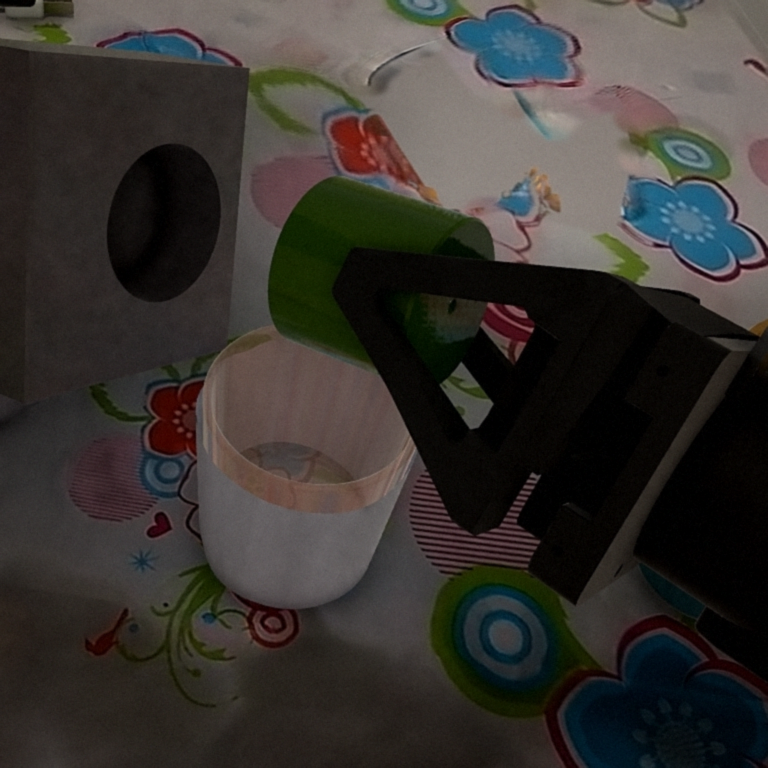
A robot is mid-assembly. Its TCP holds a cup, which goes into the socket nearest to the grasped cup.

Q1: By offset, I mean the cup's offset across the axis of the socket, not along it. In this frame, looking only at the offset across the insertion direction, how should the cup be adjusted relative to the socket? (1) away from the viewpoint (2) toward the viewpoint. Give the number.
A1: 2
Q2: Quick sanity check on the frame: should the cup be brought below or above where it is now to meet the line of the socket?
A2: Below
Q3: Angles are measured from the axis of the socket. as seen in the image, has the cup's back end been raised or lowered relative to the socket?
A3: it's been lowered.
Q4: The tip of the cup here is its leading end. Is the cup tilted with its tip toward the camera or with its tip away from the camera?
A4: It's tilted 2° with its tip toward the camera.
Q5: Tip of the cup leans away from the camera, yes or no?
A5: No
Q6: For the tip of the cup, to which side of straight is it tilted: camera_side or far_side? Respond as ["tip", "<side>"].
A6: ["tip", "camera_side"]
